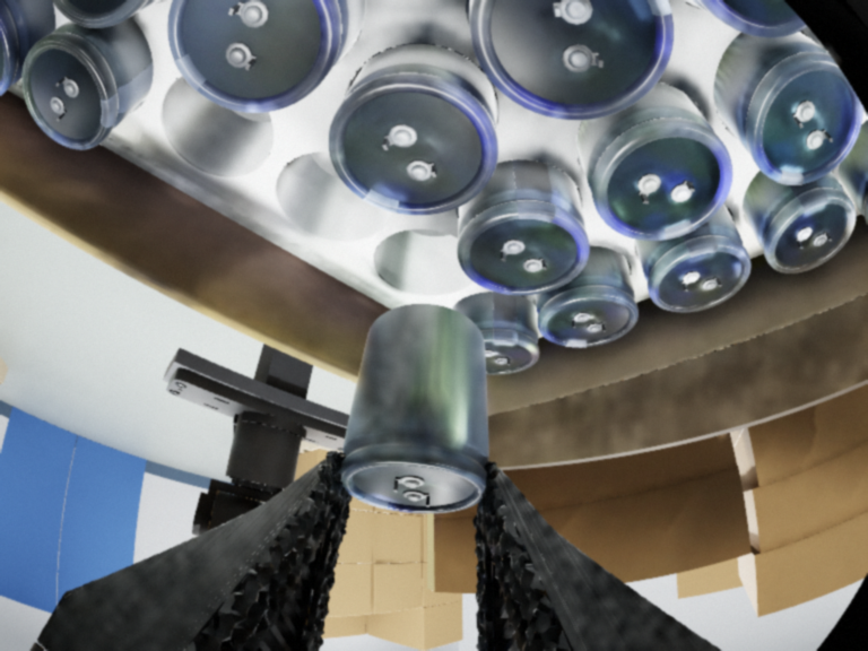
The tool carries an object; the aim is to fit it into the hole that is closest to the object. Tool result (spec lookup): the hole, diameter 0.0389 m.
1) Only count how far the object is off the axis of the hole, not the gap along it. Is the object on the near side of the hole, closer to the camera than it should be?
Yes
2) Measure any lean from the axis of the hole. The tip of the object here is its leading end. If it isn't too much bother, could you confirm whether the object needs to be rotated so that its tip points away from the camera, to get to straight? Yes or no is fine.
No
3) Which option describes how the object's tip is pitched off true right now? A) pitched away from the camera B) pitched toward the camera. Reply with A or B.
A
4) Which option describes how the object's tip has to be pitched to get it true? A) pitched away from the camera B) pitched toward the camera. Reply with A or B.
B
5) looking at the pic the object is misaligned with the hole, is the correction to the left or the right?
to the left
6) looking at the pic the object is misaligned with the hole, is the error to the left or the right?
to the right
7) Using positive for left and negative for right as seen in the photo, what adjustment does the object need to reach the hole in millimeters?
+3.2 mm
